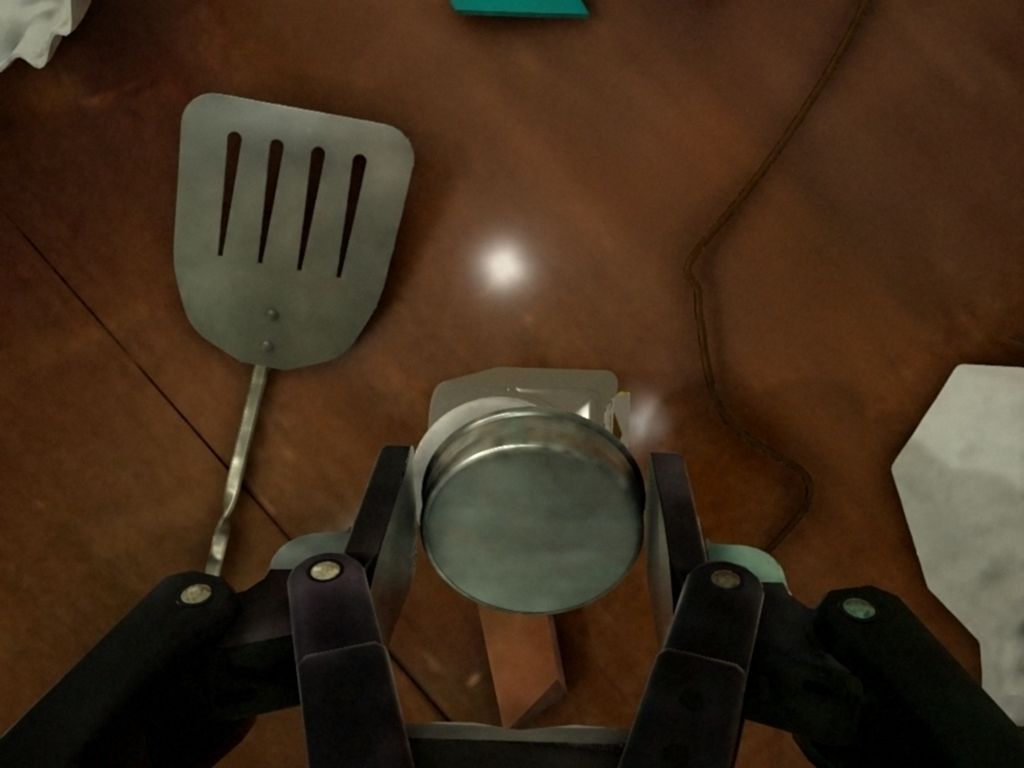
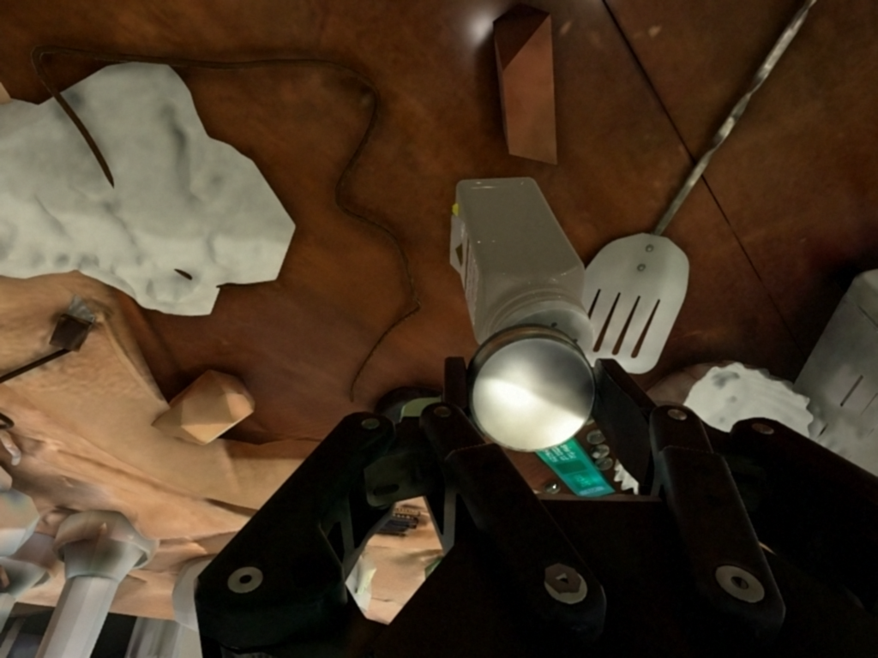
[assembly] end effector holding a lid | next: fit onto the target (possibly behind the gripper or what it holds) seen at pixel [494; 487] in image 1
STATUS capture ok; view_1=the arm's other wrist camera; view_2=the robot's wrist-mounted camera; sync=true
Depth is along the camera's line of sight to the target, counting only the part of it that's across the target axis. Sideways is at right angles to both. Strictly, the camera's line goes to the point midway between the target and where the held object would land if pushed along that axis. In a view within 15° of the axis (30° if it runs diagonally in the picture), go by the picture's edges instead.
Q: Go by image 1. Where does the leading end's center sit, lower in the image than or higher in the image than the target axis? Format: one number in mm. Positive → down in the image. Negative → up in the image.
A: -0.8

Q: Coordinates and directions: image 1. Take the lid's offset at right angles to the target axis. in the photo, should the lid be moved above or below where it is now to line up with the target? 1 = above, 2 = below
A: 2

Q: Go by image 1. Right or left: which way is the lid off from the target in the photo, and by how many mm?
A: Right, 10.7 mm

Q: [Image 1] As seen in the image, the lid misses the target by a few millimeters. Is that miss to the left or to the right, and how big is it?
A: To the right, 10.7 mm

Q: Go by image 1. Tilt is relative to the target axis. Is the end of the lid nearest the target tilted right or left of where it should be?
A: left

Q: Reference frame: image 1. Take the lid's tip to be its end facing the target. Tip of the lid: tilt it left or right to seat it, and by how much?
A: Right by 6.3°

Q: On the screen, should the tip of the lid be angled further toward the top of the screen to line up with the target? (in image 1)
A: No

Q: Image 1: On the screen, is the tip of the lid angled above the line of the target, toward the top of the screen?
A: Yes
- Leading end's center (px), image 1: [532, 498]
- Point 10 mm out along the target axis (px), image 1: [485, 496]
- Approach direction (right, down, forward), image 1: [0.17, -0.07, 0.98]
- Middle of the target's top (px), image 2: [544, 348]
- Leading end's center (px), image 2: [526, 383]
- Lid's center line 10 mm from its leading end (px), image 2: [532, 394]
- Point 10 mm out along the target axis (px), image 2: [552, 367]
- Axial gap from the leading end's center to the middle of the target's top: 15.2 mm
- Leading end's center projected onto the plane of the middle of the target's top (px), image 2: [516, 352]
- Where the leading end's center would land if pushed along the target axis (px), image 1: [543, 485]

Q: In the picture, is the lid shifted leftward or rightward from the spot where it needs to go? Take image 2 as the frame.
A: It's shifted leftward.
